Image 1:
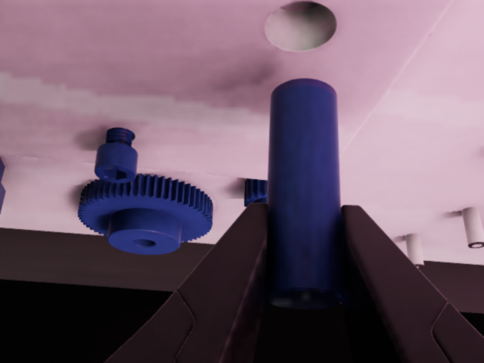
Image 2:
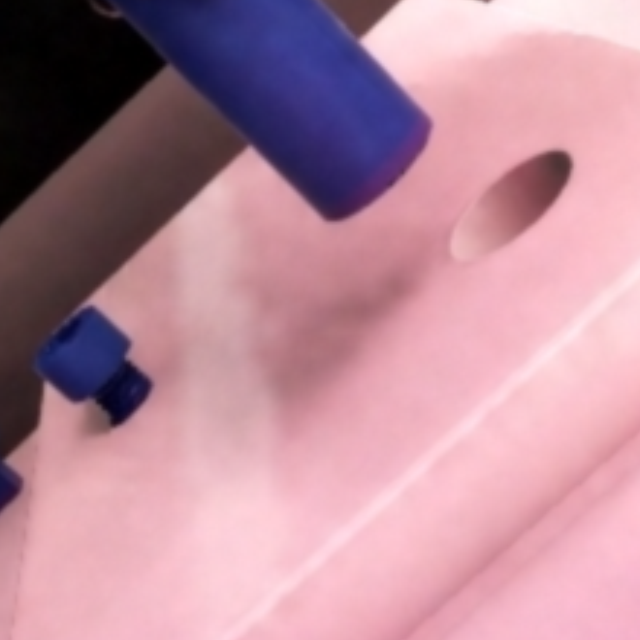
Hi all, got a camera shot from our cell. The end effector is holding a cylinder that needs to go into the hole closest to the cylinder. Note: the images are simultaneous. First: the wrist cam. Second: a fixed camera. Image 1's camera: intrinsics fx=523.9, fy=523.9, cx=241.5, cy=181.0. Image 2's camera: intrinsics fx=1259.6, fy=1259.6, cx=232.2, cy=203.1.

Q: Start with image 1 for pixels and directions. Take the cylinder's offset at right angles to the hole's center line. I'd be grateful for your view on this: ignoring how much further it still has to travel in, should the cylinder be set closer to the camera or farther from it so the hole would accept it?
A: closer

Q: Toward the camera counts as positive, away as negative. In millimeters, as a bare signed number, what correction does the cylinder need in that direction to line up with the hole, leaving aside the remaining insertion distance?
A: 9

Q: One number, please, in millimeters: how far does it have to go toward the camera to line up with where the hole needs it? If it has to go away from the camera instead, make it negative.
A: +9 mm

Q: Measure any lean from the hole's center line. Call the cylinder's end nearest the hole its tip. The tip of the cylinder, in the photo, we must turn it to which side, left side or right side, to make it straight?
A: left

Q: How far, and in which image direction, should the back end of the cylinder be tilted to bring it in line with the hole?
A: 2° to the right

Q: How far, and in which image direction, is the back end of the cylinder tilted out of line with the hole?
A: 2° to the left
